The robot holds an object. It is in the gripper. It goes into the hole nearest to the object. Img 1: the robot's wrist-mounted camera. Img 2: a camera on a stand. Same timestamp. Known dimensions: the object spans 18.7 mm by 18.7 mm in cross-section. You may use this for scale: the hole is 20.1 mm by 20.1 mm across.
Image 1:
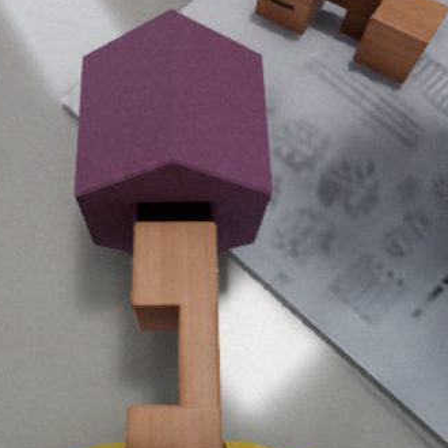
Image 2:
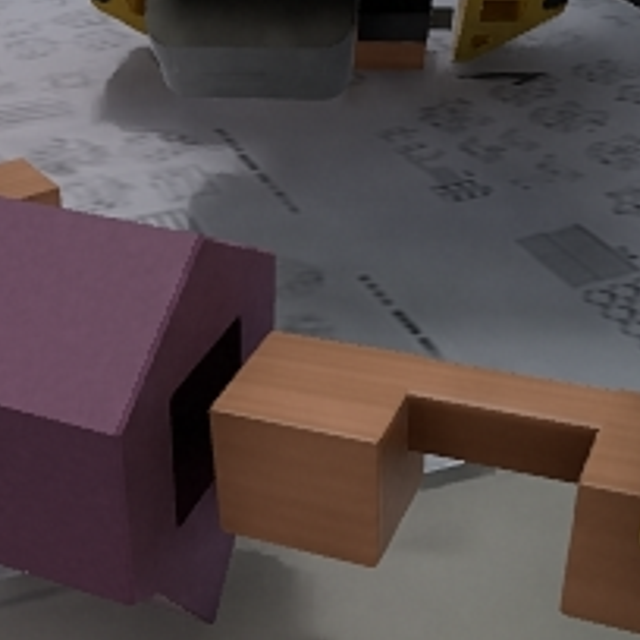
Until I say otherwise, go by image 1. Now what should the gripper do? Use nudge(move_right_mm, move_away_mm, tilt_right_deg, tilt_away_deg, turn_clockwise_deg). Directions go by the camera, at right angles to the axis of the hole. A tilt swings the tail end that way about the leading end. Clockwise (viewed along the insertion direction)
nudge(-0.4, -0.2, 1, 3, 1)
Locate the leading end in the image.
(175, 240)
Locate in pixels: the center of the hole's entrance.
(173, 222)
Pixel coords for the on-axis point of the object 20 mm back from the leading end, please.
(175, 317)
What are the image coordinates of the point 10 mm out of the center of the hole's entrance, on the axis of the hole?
(174, 260)
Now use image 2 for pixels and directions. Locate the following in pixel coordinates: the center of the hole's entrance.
(208, 422)
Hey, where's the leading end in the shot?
(244, 430)
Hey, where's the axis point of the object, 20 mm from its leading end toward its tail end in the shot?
(399, 462)
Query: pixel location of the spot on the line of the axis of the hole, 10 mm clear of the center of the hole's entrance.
(282, 440)
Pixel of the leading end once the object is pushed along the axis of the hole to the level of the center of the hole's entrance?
(210, 421)
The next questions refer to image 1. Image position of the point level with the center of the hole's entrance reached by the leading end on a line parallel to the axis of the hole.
(175, 223)
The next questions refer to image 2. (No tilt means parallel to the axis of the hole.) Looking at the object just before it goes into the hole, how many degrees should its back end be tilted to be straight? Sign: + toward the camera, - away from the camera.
-3°
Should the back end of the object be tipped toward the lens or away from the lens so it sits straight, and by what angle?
Away from the lens, 3°
